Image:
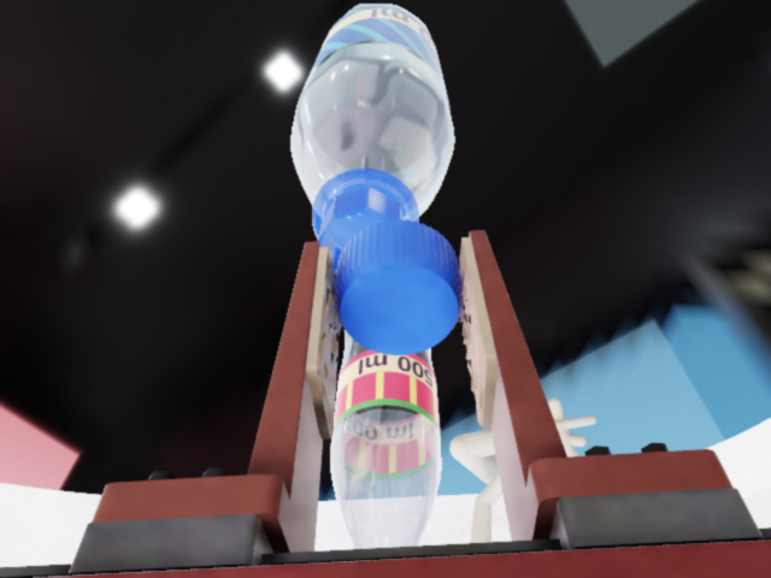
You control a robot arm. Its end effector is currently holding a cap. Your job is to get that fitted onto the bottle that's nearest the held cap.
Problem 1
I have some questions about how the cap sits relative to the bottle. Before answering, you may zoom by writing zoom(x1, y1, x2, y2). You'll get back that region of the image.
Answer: zoom(260, 90, 550, 380)
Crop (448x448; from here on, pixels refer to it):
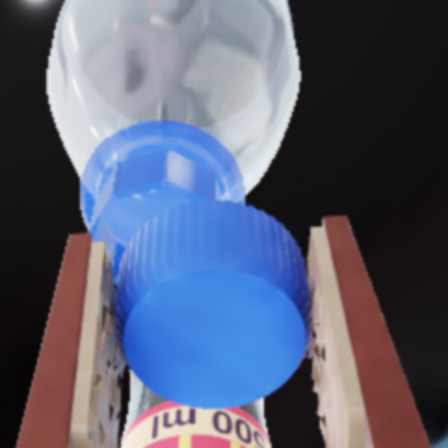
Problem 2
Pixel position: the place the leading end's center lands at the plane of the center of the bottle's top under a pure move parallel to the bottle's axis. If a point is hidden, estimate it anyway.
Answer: (211, 232)
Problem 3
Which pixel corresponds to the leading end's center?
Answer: (212, 280)
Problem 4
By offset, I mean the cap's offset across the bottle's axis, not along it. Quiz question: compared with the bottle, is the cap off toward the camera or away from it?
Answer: Toward it
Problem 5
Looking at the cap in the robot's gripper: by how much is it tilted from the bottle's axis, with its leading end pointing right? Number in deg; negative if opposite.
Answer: -1.4
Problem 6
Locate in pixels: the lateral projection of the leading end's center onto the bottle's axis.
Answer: (154, 291)
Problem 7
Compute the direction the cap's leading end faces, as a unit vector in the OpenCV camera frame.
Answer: [-0.01, -0.61, 0.79]
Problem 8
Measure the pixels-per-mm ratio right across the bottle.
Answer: 5.6
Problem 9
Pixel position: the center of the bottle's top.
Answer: (158, 243)
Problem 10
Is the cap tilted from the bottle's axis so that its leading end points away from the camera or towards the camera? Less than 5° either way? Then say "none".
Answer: none
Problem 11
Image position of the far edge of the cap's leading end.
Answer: (207, 351)
